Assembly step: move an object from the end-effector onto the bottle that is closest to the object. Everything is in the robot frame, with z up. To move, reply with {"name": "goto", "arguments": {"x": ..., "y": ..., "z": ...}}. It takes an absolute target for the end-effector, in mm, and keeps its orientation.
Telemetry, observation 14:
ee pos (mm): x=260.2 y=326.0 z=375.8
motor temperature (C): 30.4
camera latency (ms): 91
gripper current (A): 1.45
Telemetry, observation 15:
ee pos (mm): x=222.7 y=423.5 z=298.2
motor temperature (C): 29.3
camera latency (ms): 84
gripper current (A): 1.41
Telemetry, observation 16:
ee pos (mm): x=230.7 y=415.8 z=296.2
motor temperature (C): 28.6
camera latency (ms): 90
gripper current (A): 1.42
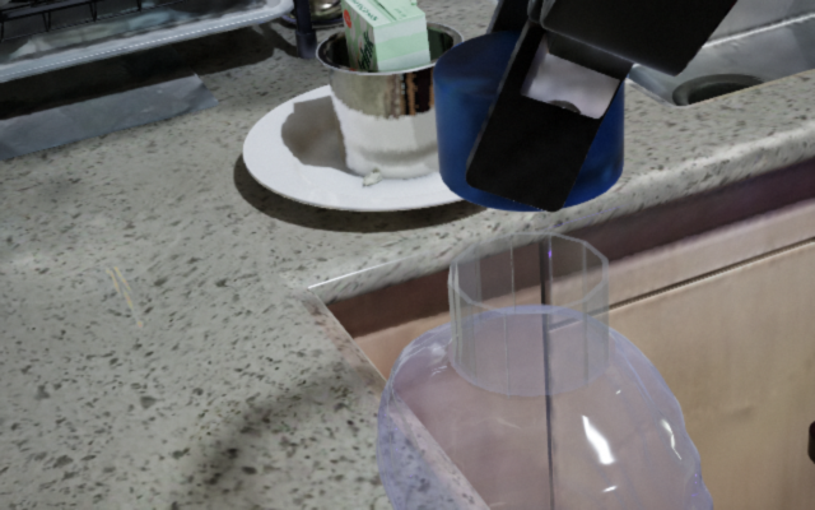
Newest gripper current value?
1.42 A

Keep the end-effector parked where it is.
{"name": "goto", "arguments": {"x": 230.7, "y": 415.8, "z": 296.2}}

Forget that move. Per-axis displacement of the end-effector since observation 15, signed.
x=8.0 y=-7.7 z=-2.0
